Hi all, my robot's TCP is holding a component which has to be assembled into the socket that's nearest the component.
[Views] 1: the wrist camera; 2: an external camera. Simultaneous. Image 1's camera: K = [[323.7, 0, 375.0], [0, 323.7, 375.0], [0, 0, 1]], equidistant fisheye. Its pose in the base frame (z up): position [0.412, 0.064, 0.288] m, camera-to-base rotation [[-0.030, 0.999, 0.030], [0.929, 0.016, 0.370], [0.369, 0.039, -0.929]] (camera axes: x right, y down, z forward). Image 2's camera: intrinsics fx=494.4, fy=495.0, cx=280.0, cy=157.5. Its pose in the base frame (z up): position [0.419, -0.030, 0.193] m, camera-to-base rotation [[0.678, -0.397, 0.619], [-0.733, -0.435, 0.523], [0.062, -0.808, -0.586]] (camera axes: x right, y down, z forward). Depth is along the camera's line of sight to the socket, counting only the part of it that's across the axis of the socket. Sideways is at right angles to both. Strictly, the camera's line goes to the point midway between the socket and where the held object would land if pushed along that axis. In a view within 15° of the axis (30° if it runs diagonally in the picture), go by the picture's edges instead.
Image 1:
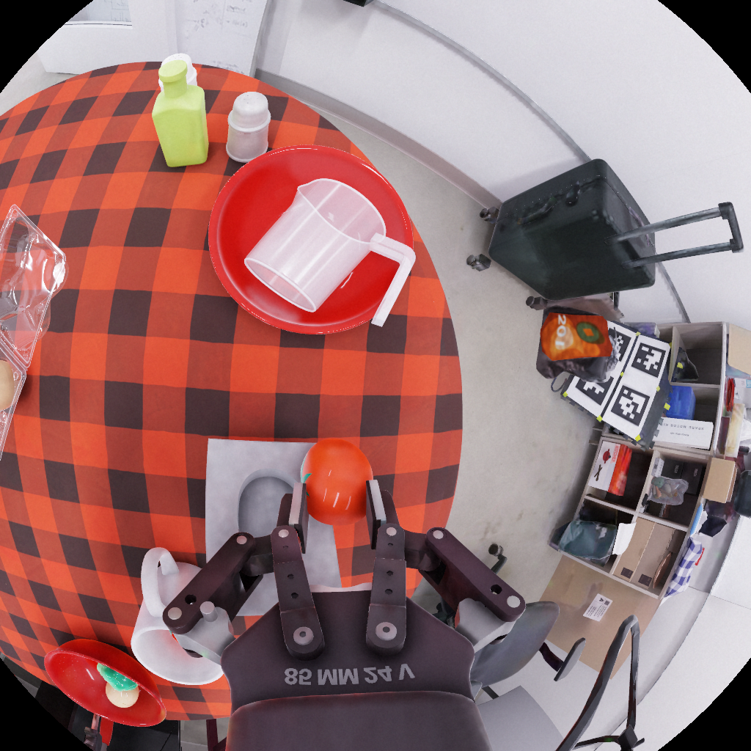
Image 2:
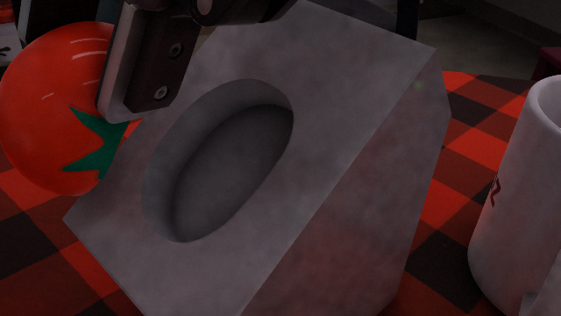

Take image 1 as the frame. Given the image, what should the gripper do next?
Tilt the component's tail end 5° to the right and 21° toward the bottom of the picture, pivoting on its leading end. Shift the component 35.3 mm to the left and 19.3 mm toward the bottom of the picture. Then push it straight in.

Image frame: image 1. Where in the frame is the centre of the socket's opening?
[273, 513]

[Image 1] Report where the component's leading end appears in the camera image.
[335, 485]

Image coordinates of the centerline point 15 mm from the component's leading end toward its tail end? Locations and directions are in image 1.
[339, 469]

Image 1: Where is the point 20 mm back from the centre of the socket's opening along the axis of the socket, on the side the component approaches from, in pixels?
[275, 506]

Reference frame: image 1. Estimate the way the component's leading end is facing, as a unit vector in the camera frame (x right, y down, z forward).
[-0.24, 0.84, 0.49]

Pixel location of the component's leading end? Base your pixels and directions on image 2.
[90, 110]

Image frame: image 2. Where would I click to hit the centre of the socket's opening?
[211, 154]

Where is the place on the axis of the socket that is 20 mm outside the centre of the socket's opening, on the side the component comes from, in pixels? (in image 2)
[177, 126]

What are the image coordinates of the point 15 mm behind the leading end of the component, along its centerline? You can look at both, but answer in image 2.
[48, 102]

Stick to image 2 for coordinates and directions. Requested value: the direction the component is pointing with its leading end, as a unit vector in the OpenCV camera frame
[0.57, 0.08, 0.82]

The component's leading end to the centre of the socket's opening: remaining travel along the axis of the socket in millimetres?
19.5 mm

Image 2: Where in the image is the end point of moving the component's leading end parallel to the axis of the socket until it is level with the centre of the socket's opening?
[127, 136]

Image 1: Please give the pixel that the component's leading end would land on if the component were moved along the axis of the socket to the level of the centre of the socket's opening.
[328, 493]

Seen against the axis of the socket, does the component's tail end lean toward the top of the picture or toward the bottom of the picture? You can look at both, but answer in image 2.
down

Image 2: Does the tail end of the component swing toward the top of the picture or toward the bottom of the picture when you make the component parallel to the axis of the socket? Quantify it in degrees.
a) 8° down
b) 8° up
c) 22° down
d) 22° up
d
